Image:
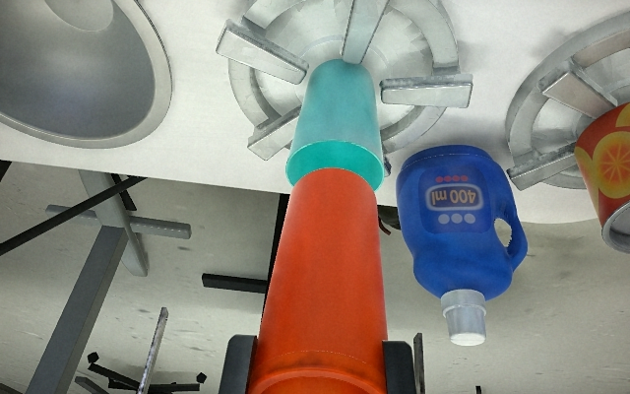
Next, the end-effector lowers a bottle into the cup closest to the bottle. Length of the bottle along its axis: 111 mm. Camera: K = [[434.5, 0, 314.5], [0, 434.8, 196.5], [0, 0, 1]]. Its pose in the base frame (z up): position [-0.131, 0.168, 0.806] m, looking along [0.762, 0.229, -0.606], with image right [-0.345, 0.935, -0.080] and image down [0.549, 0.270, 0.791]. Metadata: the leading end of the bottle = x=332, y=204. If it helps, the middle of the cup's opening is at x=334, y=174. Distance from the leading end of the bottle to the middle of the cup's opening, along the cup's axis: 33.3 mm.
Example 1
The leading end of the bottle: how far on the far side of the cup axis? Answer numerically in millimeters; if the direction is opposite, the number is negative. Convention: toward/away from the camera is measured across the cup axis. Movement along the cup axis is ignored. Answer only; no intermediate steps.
-21

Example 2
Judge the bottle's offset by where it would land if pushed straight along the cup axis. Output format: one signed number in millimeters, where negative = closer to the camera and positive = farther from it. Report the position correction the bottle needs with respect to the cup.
21

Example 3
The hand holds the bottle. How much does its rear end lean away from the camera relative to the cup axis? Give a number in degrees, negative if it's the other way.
-19

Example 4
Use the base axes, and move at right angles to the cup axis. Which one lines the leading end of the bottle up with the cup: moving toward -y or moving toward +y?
+y

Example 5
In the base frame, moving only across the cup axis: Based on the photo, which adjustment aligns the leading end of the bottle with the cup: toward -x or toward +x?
+x

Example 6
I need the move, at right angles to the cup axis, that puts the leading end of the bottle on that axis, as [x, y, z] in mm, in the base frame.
[19.6, 7.0, 0.0]

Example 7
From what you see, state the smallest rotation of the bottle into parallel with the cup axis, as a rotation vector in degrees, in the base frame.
[-6, 17, 0]

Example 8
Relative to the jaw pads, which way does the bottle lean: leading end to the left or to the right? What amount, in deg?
1° right
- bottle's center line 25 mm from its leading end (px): x=329, y=245
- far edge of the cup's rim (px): x=332, y=203
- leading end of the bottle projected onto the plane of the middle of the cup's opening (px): x=337, y=144
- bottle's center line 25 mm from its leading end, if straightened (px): x=329, y=260
